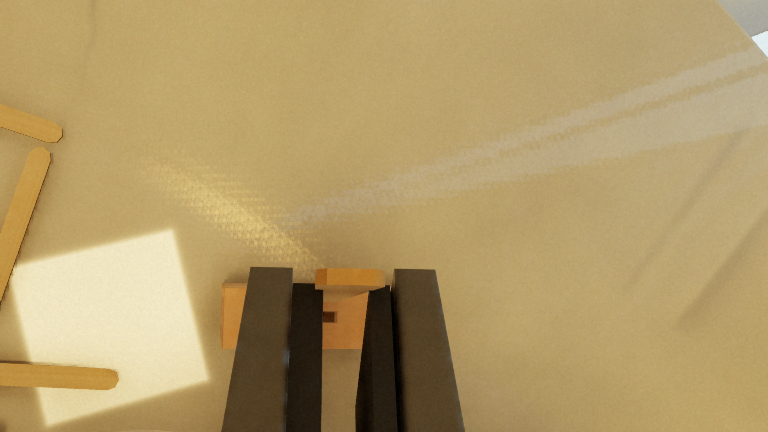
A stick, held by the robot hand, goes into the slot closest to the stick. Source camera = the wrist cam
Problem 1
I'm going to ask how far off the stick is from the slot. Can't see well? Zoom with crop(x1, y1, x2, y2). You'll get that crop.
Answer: crop(280, 250, 380, 350)
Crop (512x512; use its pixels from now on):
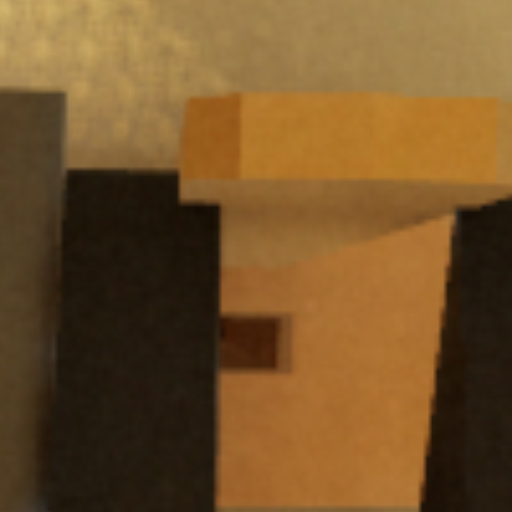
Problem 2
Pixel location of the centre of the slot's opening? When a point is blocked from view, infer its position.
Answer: [209, 343]
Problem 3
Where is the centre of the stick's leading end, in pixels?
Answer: [219, 254]
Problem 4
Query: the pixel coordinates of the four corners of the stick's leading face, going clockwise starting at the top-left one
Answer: [172, 239], [267, 241], [266, 268], [171, 266]
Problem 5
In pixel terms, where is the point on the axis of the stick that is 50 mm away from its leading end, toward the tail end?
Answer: [243, 235]
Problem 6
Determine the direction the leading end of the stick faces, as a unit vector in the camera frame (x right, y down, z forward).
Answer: [-0.09, 0.11, 0.99]
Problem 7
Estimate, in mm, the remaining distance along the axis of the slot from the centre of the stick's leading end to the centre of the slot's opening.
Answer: Hard to tell when looking along the axis: roughly 0 to 6 mm. A look from the side would settle it.
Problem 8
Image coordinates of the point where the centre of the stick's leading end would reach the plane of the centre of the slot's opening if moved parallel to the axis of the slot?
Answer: [213, 251]
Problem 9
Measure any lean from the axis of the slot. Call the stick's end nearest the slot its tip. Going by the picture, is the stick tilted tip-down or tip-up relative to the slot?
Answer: tip-down
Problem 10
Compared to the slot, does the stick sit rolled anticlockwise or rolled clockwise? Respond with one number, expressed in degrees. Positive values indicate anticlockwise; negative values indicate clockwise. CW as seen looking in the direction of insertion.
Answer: 0
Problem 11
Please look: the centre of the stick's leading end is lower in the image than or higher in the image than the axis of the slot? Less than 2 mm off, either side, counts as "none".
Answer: Higher
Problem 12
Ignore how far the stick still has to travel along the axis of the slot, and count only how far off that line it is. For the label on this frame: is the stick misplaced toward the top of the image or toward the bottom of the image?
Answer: Top
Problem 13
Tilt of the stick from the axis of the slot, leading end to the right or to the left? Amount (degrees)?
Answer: Right, 7°
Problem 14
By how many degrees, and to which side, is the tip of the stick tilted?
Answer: 7° to the right
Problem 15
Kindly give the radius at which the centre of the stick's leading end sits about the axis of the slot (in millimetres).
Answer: 4.5 mm
